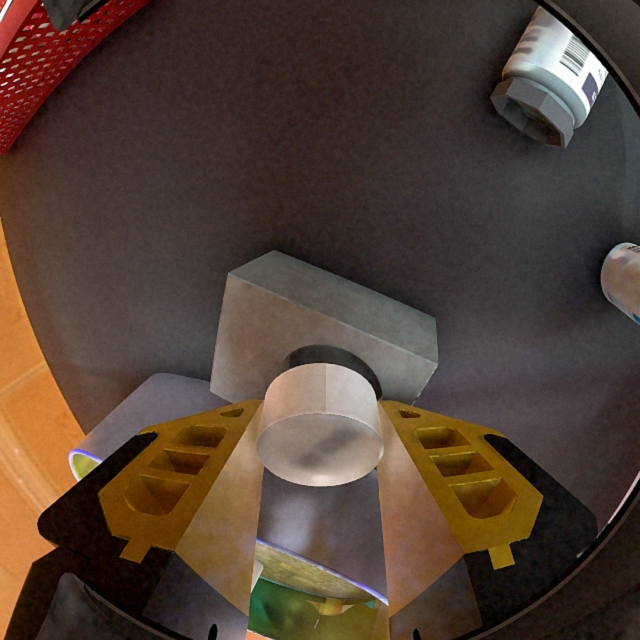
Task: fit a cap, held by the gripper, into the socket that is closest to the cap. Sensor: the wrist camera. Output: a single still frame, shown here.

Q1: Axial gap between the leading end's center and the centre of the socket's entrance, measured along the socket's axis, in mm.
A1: 7.2 mm
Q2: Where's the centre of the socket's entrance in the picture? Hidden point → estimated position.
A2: (327, 393)
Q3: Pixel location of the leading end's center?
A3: (320, 405)
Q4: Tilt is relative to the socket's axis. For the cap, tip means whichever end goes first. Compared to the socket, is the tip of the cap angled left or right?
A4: Left.
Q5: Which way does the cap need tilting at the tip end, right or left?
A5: Right
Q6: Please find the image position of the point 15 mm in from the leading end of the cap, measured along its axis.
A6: (320, 443)
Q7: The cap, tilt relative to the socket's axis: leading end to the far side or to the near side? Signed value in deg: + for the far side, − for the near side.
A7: -1
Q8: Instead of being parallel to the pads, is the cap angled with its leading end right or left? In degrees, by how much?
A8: 0 deg
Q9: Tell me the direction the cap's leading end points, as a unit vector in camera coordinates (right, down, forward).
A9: [0.01, -0.51, 0.86]
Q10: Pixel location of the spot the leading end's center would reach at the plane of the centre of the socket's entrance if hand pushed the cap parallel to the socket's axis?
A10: (326, 392)
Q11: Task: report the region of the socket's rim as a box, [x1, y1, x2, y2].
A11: [276, 345, 382, 434]
